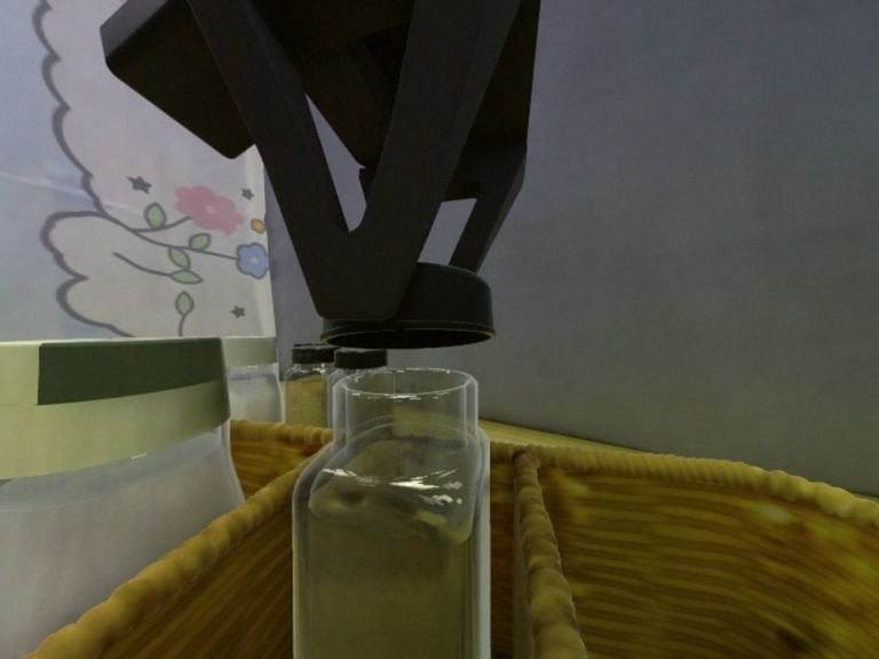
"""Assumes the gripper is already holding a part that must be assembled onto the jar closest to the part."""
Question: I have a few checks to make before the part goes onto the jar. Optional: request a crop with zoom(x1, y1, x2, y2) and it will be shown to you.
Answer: zoom(230, 190, 570, 530)
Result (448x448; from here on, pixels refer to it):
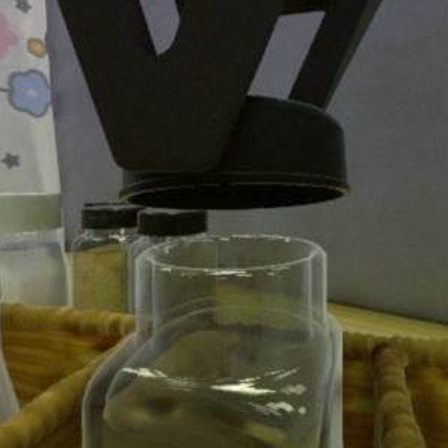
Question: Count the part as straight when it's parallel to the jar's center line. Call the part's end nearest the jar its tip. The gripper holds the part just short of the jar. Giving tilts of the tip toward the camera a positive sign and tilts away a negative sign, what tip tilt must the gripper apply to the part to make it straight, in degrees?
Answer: -10°
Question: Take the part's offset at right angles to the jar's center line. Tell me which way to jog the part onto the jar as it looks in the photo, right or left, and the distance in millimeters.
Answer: Left, 1.1 millimeters
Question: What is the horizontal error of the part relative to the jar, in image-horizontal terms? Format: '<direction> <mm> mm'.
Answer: right 1.1 mm
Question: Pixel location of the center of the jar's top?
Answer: (234, 248)
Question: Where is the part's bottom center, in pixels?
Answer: (239, 200)
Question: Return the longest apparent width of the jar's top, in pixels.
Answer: 192 px
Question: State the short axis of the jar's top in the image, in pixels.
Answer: 38 px
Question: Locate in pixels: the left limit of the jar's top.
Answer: (138, 250)
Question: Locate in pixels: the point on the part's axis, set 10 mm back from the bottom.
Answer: (238, 151)
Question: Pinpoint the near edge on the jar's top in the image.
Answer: (233, 272)
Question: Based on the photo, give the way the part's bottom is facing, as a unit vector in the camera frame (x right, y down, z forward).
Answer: [0.04, 0.99, -0.16]
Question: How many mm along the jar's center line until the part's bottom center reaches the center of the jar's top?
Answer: 9.9 mm
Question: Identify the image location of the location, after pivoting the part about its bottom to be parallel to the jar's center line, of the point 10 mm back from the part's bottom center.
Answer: (239, 150)
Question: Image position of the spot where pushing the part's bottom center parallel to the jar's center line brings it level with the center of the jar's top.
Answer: (239, 250)
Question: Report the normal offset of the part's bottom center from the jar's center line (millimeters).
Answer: 2.8 mm
